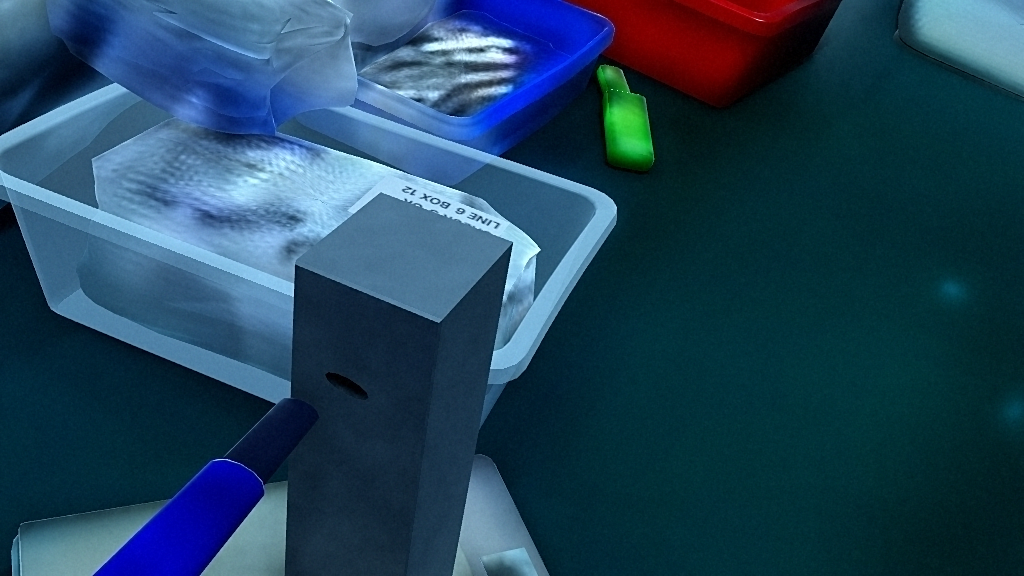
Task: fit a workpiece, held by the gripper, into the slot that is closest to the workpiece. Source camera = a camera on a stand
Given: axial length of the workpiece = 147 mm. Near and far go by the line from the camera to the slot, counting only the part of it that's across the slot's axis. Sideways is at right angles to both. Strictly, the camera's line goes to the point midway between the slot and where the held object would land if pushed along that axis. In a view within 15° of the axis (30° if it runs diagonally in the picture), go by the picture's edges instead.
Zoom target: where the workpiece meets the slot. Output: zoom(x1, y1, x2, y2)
zoom(120, 240, 410, 530)
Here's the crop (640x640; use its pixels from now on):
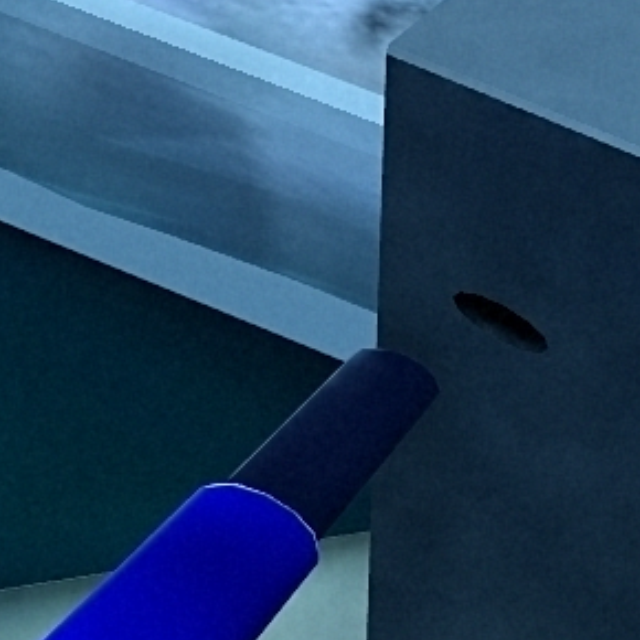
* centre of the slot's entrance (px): x=500, y=322
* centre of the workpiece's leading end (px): x=411, y=357
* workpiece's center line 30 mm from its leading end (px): x=174, y=618
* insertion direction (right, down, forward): [0.41, -0.48, 0.78]
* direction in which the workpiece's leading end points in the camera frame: [0.33, -0.46, 0.83]
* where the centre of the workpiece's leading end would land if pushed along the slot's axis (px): x=485, y=282
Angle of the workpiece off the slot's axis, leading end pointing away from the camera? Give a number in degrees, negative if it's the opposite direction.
5
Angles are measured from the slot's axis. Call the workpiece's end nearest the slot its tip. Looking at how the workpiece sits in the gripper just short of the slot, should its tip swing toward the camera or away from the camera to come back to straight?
Its tip should swing 5° toward the camera.
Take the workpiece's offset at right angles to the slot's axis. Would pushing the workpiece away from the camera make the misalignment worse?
No
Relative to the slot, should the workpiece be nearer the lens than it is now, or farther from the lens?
Farther
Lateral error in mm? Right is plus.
-3 mm
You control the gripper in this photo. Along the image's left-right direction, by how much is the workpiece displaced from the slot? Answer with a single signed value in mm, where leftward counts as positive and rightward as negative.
+3 mm
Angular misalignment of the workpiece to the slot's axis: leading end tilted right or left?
left
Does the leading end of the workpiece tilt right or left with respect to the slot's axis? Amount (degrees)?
left, 2 degrees
